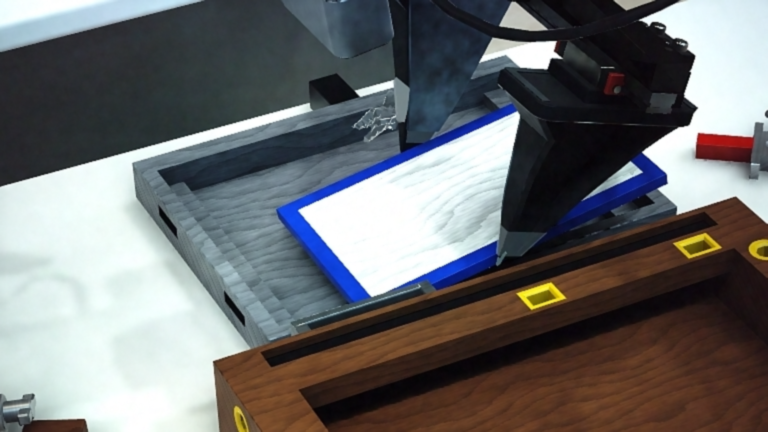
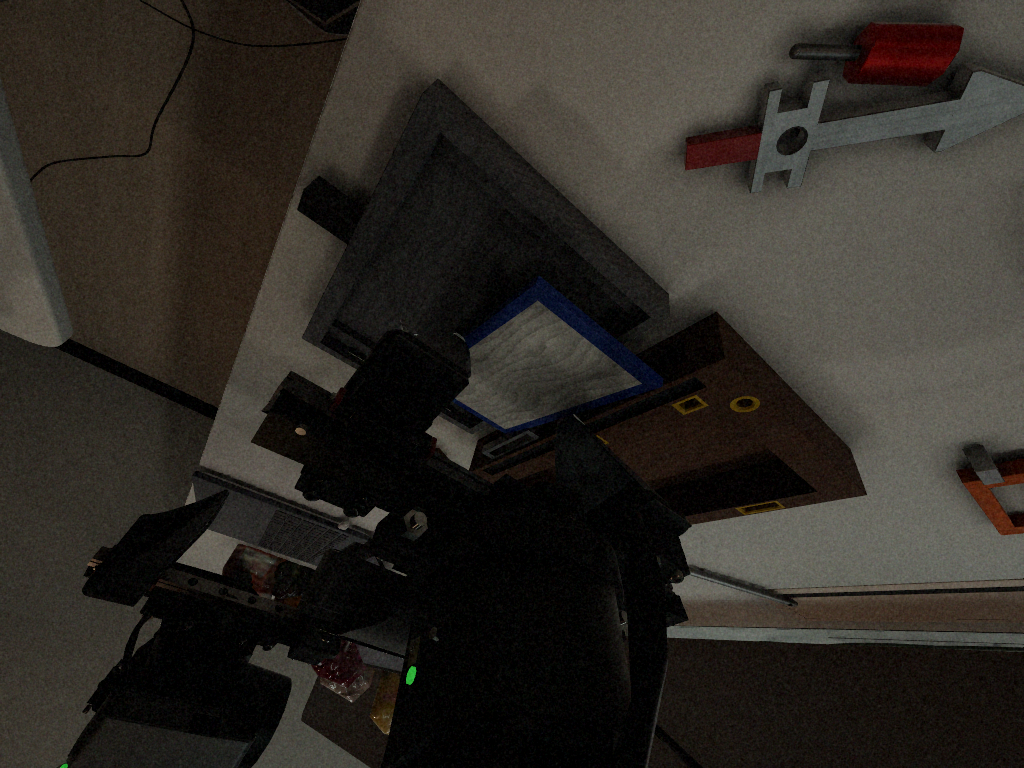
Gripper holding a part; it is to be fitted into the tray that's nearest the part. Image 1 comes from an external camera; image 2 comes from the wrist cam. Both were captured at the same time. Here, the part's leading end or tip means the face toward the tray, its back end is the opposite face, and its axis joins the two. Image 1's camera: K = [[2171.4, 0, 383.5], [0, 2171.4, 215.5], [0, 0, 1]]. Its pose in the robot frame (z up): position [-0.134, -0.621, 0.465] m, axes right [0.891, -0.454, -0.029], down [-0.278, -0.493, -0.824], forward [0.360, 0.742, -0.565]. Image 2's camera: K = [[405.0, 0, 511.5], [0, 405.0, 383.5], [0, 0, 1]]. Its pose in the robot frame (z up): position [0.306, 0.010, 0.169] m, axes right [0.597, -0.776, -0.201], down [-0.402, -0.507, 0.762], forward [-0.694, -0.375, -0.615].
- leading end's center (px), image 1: x=470, y=202
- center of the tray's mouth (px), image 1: x=401, y=186
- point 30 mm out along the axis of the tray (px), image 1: x=399, y=116
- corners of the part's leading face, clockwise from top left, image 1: x=278, y=219, x=562, y=91, x=668, y=184, x=367, y=326
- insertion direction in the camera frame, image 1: [0.03, 0.82, 0.57]
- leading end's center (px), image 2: x=520, y=373
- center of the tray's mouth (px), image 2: x=460, y=331
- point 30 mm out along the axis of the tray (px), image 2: x=442, y=376
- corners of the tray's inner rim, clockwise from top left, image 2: x=439, y=130, x=652, y=317, x=470, y=429, x=319, y=342
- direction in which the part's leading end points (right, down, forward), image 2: [0.30, -0.81, 0.50]
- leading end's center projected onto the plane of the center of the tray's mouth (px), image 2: x=523, y=359
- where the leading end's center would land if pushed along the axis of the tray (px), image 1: x=470, y=226

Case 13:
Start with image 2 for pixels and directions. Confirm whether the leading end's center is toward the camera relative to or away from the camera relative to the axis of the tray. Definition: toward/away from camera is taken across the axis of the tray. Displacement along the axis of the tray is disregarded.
away

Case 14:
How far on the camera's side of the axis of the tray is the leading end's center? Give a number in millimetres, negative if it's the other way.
-4.5

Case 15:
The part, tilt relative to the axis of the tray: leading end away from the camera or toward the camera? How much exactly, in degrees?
toward, 8°

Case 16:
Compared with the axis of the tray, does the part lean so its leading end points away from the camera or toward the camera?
toward

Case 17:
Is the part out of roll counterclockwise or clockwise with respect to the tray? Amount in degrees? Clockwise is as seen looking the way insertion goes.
clockwise, 1°

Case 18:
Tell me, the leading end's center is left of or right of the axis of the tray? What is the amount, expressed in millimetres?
right, 35.3 mm

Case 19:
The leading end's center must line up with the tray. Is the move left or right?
left

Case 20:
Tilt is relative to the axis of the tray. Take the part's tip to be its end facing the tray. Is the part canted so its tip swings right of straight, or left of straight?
Right

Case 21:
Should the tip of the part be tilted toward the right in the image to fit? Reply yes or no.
no
